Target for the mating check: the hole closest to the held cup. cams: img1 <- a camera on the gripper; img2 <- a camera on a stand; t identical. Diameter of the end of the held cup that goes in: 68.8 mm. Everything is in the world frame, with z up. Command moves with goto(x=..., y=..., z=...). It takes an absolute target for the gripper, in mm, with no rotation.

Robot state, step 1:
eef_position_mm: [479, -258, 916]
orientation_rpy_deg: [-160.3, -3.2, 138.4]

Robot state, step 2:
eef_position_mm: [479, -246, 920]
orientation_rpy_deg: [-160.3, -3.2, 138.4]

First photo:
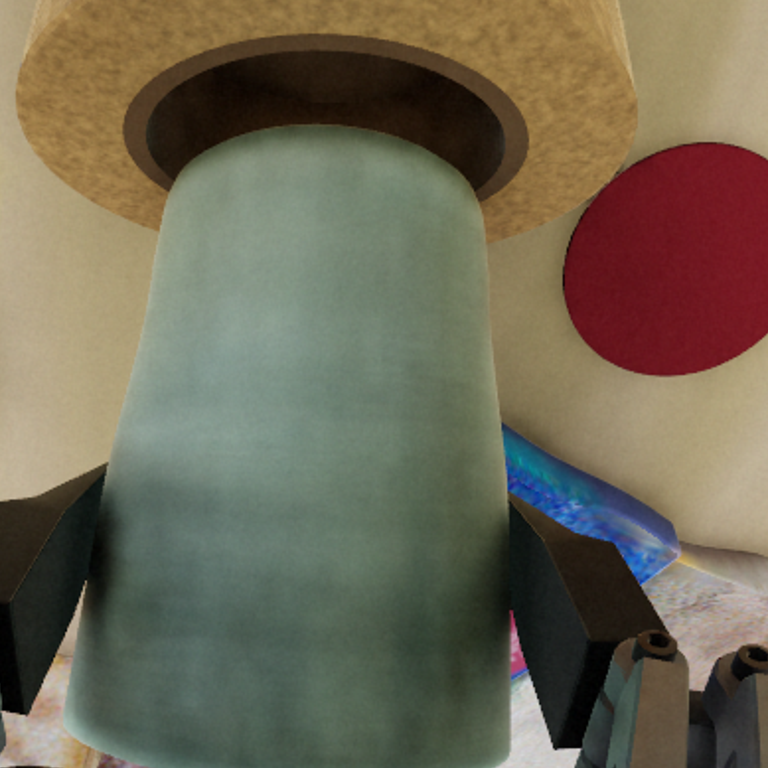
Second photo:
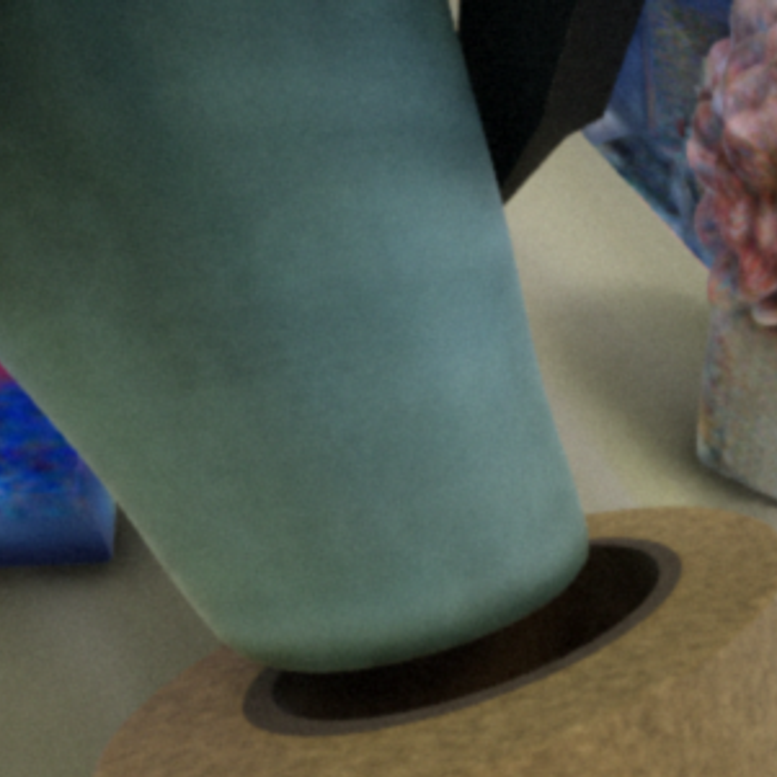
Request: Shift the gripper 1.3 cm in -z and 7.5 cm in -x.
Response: goto(x=404, y=-246, z=907)

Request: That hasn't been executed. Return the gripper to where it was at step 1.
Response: goto(x=479, y=-258, z=916)
